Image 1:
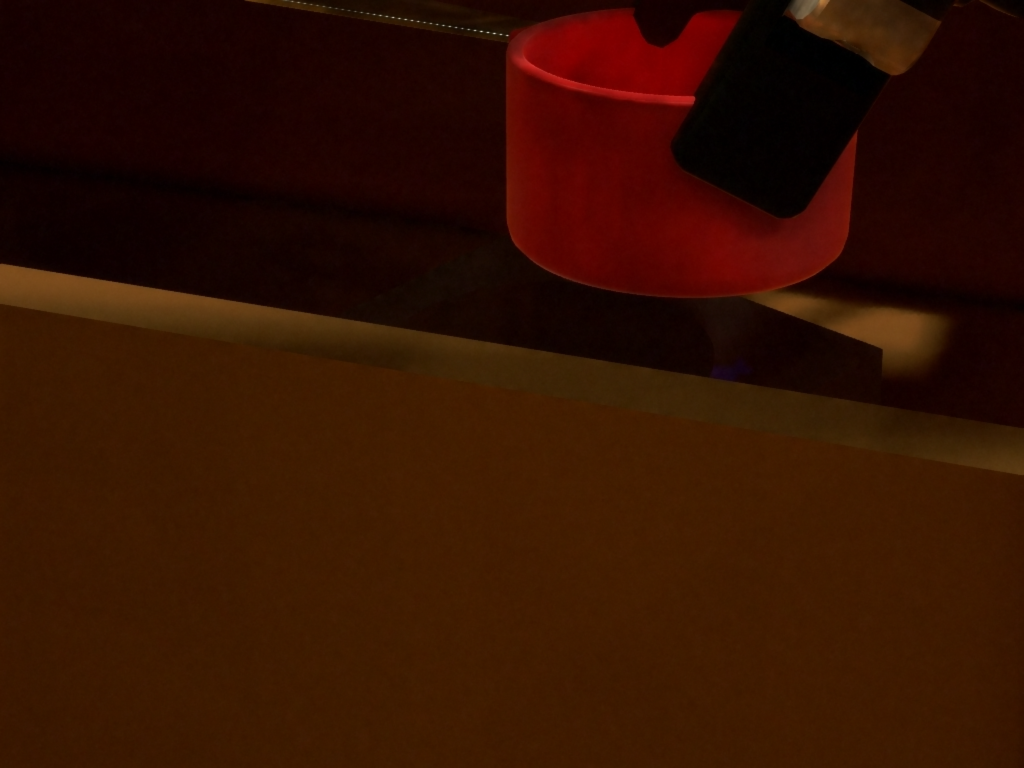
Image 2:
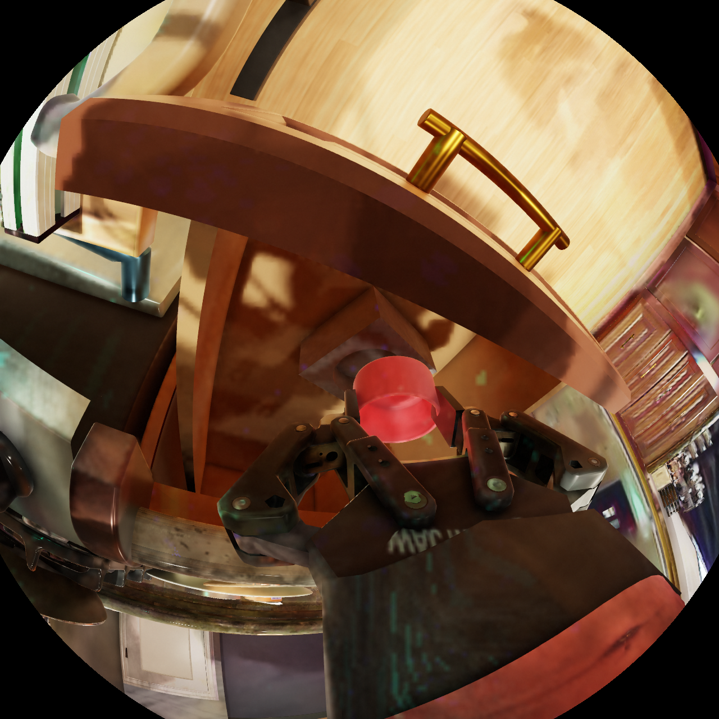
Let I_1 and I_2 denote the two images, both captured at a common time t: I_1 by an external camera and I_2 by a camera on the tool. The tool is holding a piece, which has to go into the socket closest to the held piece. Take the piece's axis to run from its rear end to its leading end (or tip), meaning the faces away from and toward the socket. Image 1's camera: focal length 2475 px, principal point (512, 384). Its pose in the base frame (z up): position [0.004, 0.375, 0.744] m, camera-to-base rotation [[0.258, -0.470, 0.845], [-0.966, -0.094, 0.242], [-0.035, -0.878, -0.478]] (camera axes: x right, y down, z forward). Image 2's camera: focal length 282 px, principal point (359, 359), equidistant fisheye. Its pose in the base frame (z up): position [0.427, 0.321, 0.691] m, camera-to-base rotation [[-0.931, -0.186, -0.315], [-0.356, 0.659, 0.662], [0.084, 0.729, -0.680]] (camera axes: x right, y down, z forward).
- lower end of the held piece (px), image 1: (676, 245)
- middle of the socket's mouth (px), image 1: (545, 356)
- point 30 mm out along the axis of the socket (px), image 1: (540, 188)
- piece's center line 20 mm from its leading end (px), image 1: (681, 121)
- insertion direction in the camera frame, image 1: [0.03, 0.88, 0.48]
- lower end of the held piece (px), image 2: (393, 382)
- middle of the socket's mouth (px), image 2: (369, 374)
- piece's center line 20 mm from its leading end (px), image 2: (395, 406)
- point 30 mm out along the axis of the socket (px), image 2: (373, 407)
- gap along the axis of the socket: 25 mm
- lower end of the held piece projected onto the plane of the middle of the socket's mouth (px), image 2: (387, 355)
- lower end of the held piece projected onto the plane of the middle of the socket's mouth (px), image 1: (676, 383)
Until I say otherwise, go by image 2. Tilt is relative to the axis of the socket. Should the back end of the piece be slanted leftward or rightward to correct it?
It should be slanted rightward.
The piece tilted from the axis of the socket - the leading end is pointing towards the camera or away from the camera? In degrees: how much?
4° away
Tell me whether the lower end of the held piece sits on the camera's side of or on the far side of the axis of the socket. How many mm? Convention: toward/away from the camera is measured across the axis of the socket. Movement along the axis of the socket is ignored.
17 mm to the camera's side
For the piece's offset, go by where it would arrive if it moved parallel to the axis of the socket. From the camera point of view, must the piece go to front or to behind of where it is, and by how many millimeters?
To behind, 17 mm
